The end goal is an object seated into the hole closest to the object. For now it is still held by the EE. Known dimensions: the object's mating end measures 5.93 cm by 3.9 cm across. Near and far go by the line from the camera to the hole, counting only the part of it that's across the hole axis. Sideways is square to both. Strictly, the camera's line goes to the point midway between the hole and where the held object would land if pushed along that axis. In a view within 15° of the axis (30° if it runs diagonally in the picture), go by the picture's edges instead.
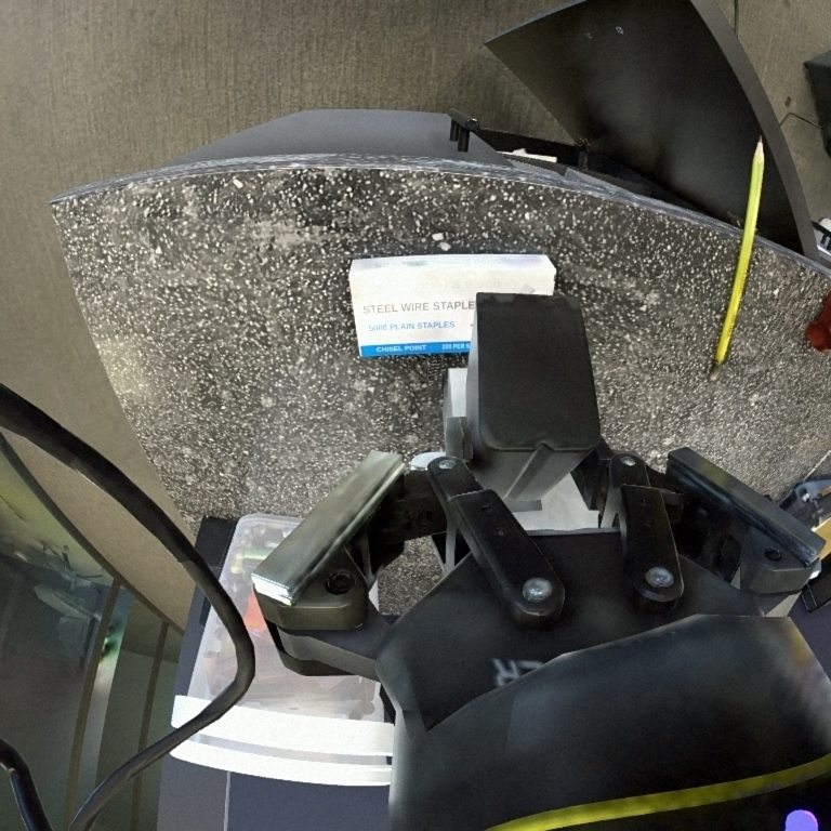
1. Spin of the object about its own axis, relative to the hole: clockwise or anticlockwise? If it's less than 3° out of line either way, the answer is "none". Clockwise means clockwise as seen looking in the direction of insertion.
Clockwise
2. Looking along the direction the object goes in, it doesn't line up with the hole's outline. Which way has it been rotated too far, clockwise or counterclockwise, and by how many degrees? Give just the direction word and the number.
clockwise 4
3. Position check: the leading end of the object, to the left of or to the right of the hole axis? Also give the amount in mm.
Left, 6.2 mm
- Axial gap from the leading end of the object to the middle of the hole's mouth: 19.5 mm
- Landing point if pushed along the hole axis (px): [500, 458]
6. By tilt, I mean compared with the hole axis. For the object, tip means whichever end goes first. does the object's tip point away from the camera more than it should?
yes
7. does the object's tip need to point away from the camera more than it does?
no
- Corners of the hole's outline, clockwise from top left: [471, 408], [541, 406], [559, 509], [480, 514]
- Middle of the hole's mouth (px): [513, 457]
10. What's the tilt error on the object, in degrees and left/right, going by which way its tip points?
3° left
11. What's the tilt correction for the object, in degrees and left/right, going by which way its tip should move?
3° right
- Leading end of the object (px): [506, 440]
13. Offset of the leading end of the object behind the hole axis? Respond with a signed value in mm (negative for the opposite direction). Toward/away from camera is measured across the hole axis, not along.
-3.1
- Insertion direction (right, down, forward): [0.04, 0.52, 0.85]
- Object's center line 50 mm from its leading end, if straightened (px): [524, 377]
